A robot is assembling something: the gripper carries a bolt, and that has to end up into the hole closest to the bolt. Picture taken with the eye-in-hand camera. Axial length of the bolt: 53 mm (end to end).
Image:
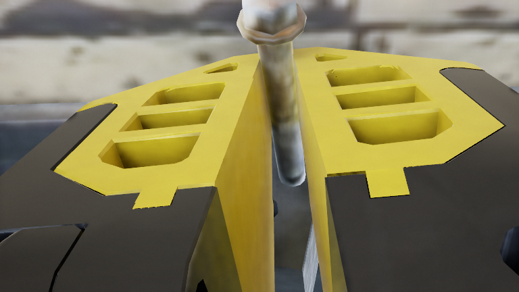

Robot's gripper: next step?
Move the bolt 7.5 mm to the left and 1.9 mm toward the viewer. Then push it straight in.

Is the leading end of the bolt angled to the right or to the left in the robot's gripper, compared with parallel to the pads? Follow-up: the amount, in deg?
0°
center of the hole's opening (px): (264, 208)
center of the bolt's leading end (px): (292, 175)
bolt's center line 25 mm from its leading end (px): (282, 106)
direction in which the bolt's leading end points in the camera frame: [0.12, 0.59, 0.80]
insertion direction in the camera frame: [0.10, 0.59, 0.80]
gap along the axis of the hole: 9.4 mm
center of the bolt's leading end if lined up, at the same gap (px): (260, 187)
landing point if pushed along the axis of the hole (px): (294, 197)
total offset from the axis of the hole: 7.8 mm
